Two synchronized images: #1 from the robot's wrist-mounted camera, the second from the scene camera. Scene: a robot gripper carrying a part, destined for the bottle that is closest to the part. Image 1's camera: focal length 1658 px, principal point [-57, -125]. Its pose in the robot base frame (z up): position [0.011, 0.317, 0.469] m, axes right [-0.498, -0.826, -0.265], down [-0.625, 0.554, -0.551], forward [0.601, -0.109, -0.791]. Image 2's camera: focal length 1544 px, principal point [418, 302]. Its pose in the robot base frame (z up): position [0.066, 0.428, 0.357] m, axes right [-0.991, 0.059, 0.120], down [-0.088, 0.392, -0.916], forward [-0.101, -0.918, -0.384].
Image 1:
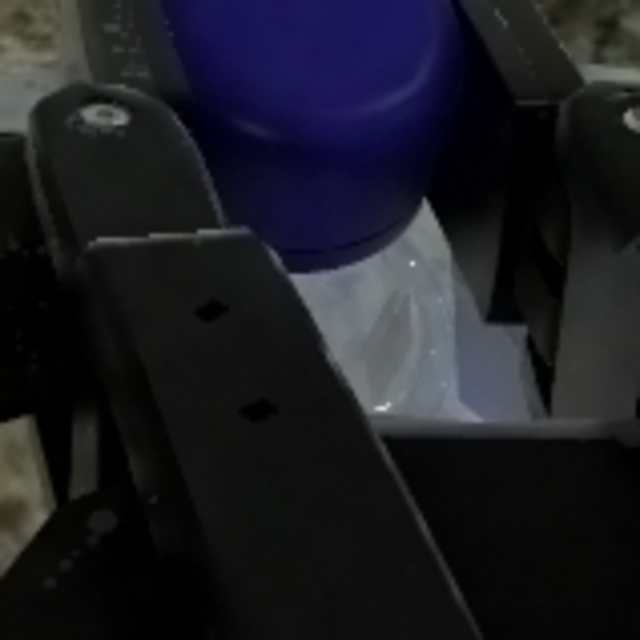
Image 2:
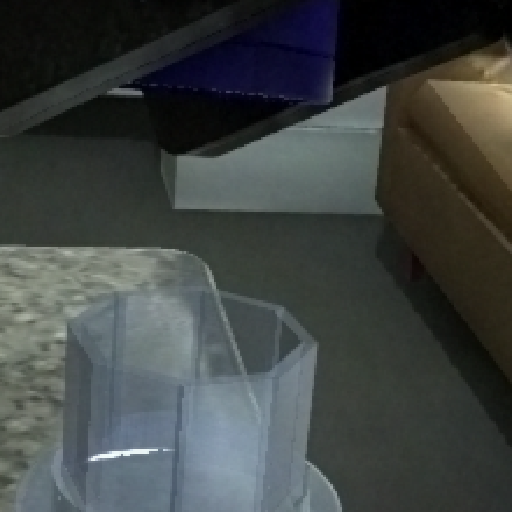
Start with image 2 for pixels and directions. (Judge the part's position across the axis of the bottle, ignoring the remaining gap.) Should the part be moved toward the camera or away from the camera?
toward the camera
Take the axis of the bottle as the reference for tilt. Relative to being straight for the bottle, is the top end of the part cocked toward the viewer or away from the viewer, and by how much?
Away from the viewer, 17°
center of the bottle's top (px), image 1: [292, 277]
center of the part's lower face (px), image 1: [277, 144]
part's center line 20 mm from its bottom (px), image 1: [305, 14]
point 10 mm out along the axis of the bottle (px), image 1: [283, 242]
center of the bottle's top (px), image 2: [194, 332]
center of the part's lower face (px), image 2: [174, 90]
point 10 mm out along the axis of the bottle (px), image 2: [201, 236]
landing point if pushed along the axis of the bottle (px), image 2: [160, 314]
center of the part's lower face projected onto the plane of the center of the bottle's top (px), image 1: [299, 232]
